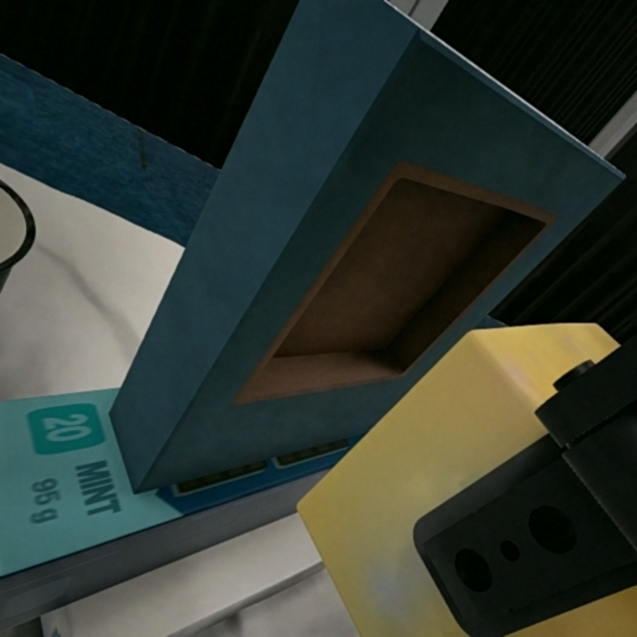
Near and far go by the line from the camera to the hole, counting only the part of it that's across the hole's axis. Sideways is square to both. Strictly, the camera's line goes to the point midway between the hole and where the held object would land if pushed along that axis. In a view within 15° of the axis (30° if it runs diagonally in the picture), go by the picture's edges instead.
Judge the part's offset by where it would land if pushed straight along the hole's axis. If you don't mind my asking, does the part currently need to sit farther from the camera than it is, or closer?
closer

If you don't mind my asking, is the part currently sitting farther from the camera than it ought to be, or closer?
farther

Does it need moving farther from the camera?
No.

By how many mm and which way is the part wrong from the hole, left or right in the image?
6.5 mm left

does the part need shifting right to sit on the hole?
yes

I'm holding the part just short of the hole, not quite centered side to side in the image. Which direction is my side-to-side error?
Leftward.
